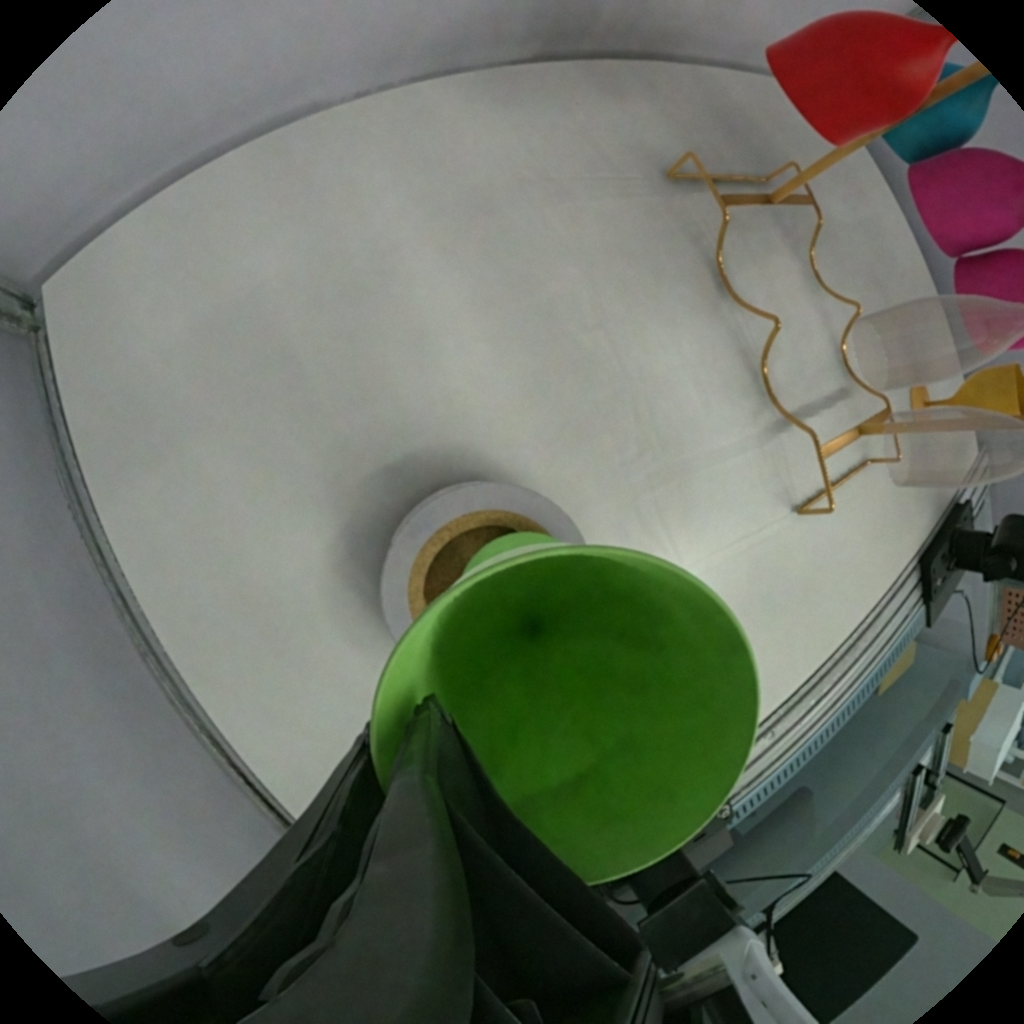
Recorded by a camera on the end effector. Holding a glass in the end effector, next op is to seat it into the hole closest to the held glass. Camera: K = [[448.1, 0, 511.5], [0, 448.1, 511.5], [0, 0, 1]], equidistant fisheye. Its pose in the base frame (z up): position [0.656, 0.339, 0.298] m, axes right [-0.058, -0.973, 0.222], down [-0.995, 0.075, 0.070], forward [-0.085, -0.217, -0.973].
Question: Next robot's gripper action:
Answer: Swing the glass's tail end 11 degrees to the right and 5 degrees toward the bottom of the picture, pivoting on its leading end. Move the glass 16 mm to the left. Then slide it straight in.

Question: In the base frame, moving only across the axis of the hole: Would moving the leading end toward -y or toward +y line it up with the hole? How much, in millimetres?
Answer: +y, 16 mm

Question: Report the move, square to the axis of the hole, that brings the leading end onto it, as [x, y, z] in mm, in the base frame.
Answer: [1.4, 15.9, 0.0]

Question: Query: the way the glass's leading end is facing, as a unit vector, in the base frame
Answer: [-0.09, -0.18, -0.98]

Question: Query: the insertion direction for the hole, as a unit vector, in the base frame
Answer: [0.00, 0.00, -1.00]
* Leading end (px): (526, 600)
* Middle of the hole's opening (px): (491, 593)
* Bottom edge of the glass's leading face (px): (526, 665)
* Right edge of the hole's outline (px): (557, 589)
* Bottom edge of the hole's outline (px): (492, 656)
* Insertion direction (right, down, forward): [-0.22, -0.07, 0.97]
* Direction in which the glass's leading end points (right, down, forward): [-0.04, 0.01, 1.00]
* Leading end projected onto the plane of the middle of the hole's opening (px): (518, 592)
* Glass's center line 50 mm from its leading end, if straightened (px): (554, 628)
